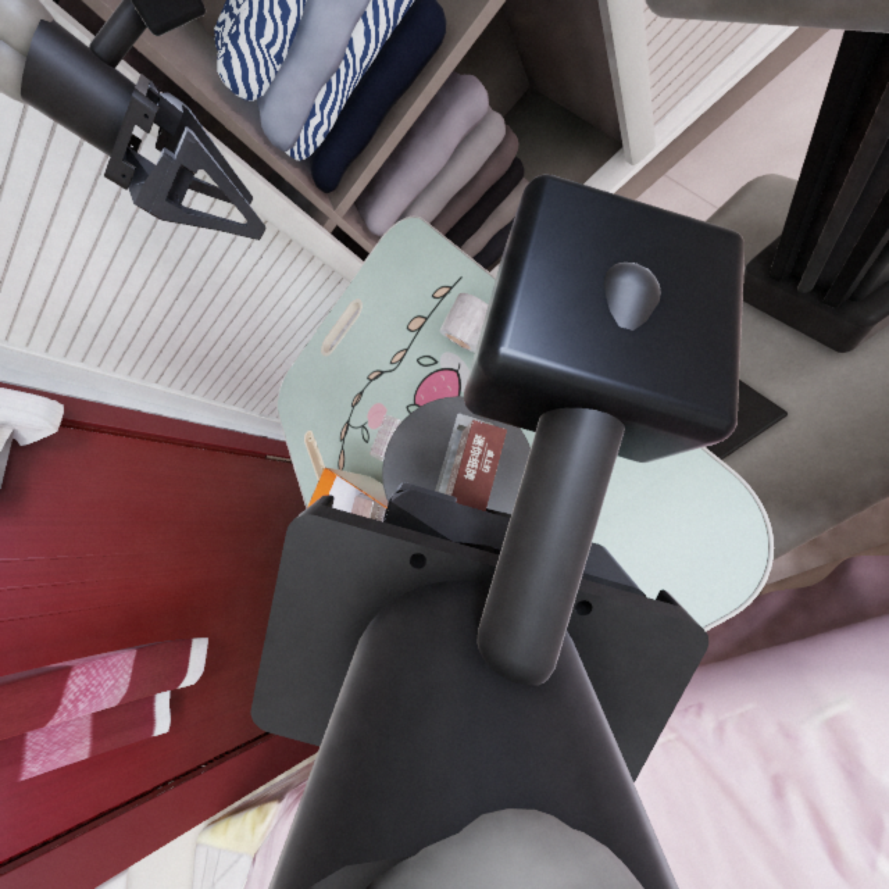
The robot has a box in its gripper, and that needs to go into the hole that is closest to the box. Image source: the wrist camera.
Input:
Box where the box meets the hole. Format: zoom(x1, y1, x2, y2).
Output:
zoom(330, 390, 540, 600)
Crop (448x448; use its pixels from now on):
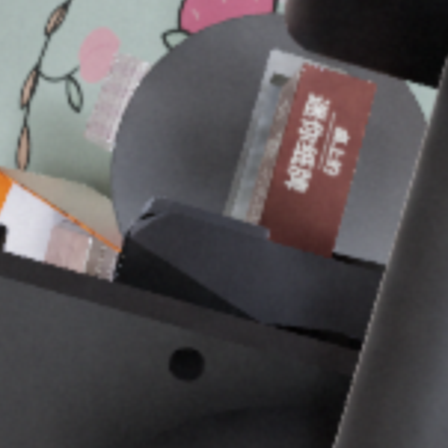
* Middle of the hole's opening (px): (278, 173)
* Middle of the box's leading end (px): (285, 193)
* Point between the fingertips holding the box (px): (281, 264)
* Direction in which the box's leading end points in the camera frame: [-0.07, 0.10, 0.99]
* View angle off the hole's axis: 9°

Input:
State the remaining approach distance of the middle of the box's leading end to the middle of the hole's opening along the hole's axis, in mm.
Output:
Unclear from nearly end-on: about 11 to 35 mm. A side view would settle it.
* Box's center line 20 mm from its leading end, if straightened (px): (297, 192)
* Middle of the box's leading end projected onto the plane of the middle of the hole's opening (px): (273, 194)

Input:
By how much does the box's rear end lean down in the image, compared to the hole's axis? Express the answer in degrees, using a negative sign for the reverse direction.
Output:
+1

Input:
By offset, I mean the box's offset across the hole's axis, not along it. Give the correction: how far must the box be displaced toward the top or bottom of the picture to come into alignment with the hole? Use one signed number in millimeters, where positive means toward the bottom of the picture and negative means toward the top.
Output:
-6.8 mm

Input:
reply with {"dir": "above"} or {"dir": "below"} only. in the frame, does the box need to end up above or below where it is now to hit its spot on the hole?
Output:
{"dir": "above"}

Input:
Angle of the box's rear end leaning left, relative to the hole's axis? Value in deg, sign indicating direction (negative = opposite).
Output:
+2
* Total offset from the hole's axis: 7.0 mm
